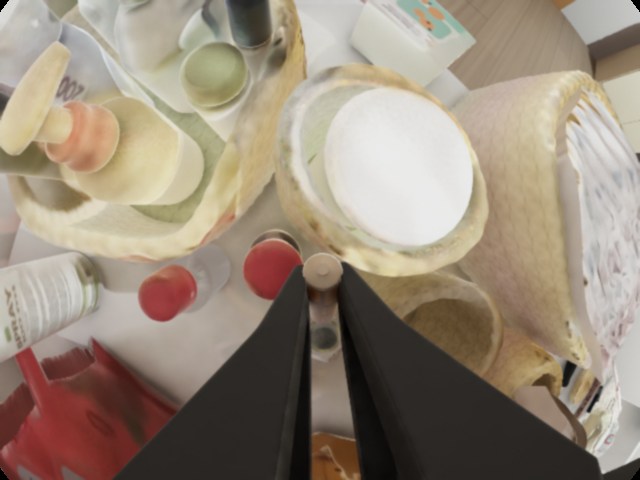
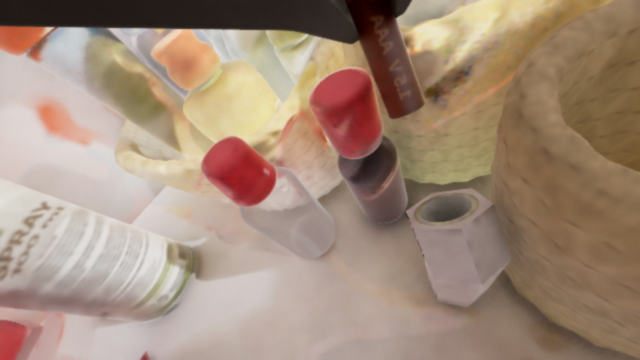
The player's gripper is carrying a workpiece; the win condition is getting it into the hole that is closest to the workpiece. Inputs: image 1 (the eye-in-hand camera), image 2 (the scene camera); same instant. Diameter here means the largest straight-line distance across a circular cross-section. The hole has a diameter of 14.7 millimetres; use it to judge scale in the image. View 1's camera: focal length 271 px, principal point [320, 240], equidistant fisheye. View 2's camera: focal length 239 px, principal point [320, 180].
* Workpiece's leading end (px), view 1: [322, 312]
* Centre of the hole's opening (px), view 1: [323, 335]
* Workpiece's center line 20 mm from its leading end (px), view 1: [322, 297]
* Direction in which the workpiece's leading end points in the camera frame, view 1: [0.01, 0.49, 0.87]
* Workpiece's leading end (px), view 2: [407, 111]
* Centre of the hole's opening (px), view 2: [444, 208]
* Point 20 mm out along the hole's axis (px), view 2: [422, 148]
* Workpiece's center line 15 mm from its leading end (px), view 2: [388, 60]
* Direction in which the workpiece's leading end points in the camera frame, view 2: [0.45, 0.85, 0.27]
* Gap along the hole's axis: 30.9 mm
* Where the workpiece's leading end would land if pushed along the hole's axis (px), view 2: [441, 203]
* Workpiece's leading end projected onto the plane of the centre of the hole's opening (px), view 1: [323, 329]

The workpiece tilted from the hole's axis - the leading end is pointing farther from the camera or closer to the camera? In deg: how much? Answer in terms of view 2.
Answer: 2° farther

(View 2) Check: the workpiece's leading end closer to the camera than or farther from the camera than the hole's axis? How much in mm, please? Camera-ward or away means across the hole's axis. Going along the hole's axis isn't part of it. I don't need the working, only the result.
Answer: 3.2 mm farther

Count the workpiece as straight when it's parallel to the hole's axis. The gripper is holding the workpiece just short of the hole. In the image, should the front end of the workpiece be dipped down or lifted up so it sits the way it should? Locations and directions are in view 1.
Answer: down

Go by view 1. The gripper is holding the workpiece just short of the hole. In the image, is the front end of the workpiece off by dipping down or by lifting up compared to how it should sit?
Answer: up
